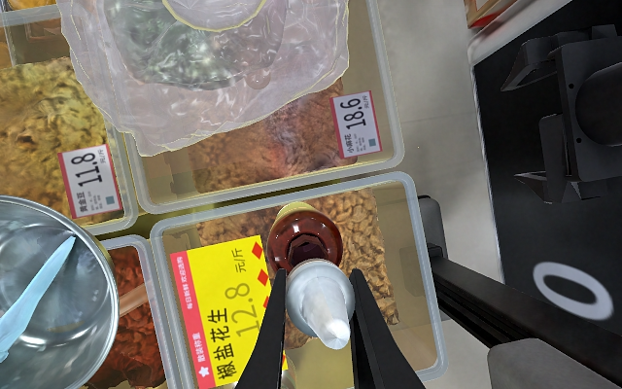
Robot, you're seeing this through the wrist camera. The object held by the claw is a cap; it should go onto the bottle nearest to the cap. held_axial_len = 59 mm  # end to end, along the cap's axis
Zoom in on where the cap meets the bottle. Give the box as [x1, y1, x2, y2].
[210, 149, 450, 389]
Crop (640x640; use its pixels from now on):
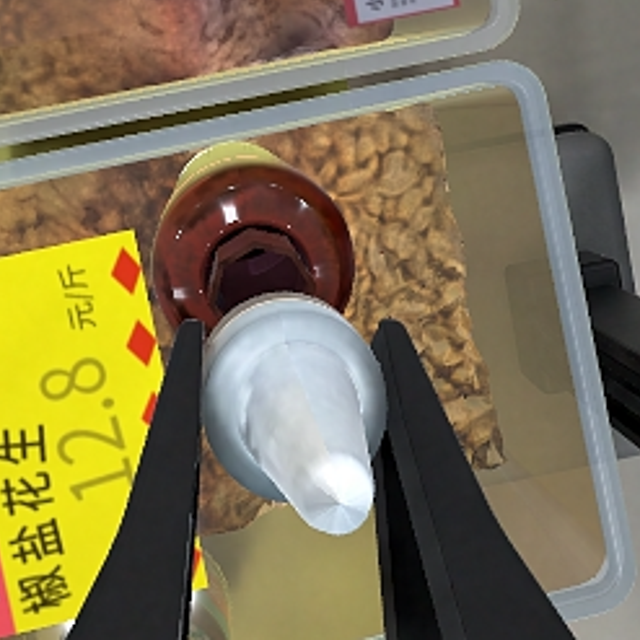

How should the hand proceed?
Swing the cap's rear end 7 degrees down in the image, pivoting on its leading end. Shift the cap 1 mm left and 6 mm up in the image. Then push it straight on.
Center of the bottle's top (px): (262, 295)
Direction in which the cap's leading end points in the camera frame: [-0.08, 0.10, 0.99]
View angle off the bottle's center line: 13 degrees
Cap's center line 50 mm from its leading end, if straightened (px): (323, 530)
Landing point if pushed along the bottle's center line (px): (268, 323)
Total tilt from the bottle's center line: 7 degrees
